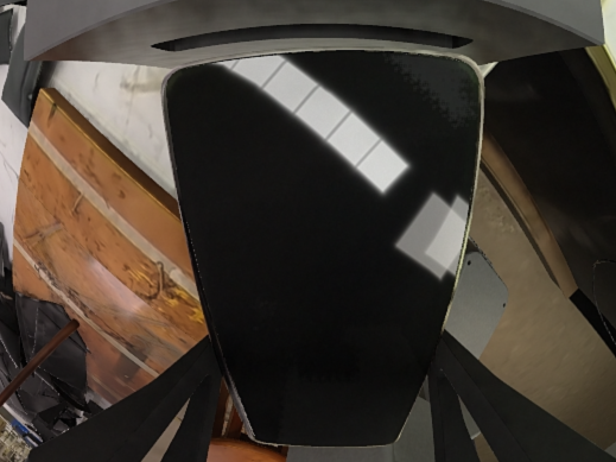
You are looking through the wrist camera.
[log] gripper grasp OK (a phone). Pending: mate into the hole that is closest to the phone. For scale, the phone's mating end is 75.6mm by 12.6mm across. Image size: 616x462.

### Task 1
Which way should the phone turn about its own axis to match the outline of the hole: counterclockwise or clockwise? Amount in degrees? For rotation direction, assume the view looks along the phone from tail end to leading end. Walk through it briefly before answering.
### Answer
Across its leading end, its midline runs from (174, 67) to (464, 55)
Matched to the hole, that would run from (177, 67) to (467, 54)
So it's rolled about 2° clockwise
Final answer: counterclockwise, 2°
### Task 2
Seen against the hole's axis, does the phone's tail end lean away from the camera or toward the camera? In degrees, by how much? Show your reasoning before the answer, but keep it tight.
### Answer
If it were straight, the phone would be seen about 79° from end-on
It's seen about 80° from end-on
Its tail end leans 80 - 79 = 1° away from the camera, so its leading end points toward the camera
Final answer: away, 1°
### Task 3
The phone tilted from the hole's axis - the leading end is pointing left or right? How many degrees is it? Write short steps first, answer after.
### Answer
Leading end at (317, 48)
50 mm back along its center line: (324, 248)
If it were straight, that would be at (314, 250)
The difference has a component of 10.3 px right
At about 3.78 px/mm, that's 10.3 / 3.78 = 2.7 mm
Its tail end leans asin(2.7 / 50) = 3° that way, so its leading end points left
Final answer: left, 3°
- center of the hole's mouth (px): (304, 31)
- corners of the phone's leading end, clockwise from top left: (162, 66), (475, 52), (455, 57), (184, 69)
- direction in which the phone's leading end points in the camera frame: [-0.06, -0.91, -0.40]
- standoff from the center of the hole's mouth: 4.7 mm
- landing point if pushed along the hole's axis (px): (317, 28)
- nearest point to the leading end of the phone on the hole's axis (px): (304, 50)
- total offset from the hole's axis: 3.9 mm
